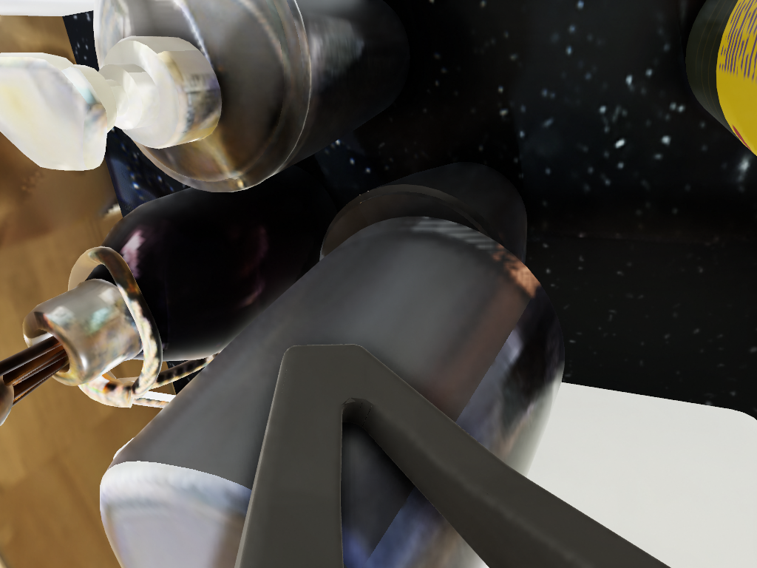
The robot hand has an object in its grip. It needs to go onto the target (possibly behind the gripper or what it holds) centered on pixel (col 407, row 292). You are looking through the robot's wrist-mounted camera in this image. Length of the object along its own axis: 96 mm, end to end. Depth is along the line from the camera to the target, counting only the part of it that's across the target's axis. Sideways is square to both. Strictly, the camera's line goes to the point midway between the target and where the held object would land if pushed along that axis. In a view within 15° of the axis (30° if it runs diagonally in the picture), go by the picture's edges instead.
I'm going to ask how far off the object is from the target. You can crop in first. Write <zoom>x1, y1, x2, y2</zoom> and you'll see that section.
<zoom>230, 0, 700, 470</zoom>
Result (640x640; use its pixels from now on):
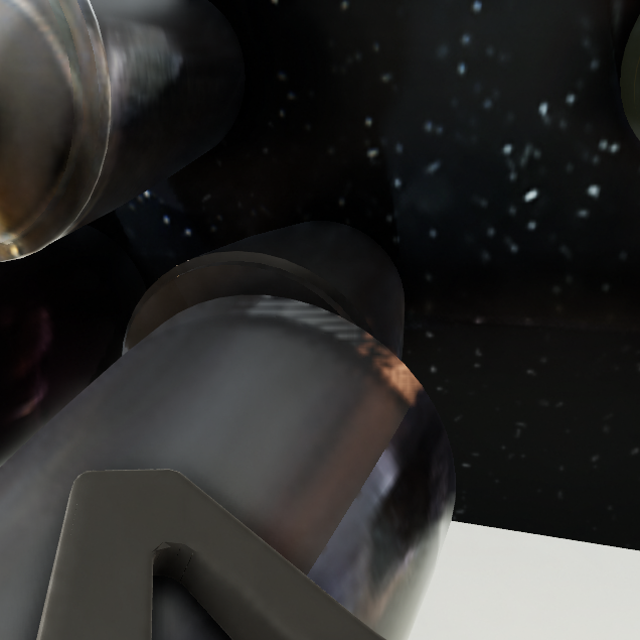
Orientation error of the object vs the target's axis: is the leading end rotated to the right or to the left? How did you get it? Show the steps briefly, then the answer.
Leading end at (268, 465)
50 mm back along its center line: (173, 601)
If it were straight, that would be at (182, 605)
The difference has a component of 9.5 px to the left
At about 5.63 px/mm, that's 9.5 / 5.63 = 1.7 mm
Its rear end leans asin(1.7 / 50) = 2° that way, so its leading end points to the right
=> right
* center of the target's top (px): (241, 399)
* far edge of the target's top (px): (183, 485)
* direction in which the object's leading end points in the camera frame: [0.43, -0.39, 0.82]
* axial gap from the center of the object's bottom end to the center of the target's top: 25.9 mm
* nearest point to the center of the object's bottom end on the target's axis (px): (205, 442)
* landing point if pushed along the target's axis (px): (298, 418)
